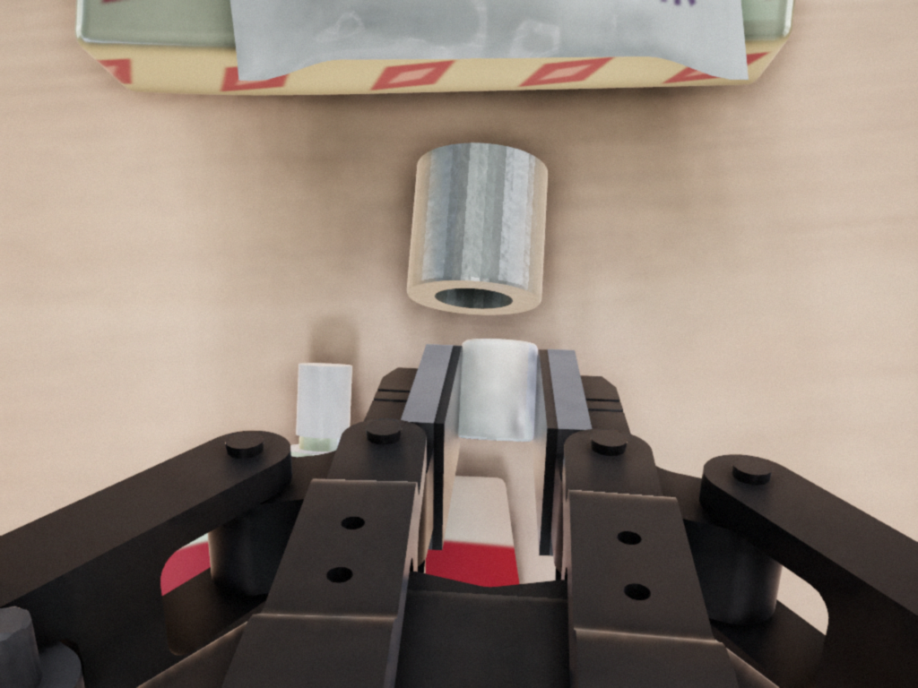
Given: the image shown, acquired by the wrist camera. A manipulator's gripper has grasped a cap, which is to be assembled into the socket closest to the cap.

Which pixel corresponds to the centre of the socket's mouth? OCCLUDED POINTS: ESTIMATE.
(473,298)
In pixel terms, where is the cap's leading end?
(500,342)
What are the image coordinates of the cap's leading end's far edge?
(499,345)
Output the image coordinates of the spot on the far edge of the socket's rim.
(473,308)
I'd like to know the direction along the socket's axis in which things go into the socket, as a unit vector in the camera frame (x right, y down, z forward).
[0.07, -0.98, 0.20]
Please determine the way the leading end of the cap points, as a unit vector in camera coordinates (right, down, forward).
[0.05, -0.99, 0.09]
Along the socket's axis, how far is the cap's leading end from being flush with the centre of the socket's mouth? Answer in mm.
9.1 mm
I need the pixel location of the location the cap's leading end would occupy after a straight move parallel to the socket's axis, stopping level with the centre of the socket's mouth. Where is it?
(502,296)
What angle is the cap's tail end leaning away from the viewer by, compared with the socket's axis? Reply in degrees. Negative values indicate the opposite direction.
6
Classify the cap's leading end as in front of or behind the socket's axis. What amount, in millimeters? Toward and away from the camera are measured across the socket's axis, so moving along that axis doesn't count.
in front, 3.0 mm
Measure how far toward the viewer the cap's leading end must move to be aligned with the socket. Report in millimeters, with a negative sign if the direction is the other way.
-3.0
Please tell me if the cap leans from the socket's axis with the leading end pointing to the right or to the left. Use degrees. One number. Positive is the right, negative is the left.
-1
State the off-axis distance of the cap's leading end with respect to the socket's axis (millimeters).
6.4 mm
